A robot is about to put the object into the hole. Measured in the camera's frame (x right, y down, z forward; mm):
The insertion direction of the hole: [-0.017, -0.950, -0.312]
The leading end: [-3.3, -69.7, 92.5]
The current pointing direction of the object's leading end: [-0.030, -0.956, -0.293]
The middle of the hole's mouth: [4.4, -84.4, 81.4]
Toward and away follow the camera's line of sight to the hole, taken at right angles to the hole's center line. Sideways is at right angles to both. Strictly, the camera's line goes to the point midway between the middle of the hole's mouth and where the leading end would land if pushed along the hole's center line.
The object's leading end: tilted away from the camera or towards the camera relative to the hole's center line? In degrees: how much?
1° away

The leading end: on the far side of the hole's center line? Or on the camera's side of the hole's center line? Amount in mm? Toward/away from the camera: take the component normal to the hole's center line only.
5.8 mm to the far side

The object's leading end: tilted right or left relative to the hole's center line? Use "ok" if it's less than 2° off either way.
ok

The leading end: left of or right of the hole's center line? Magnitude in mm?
8.1 mm left
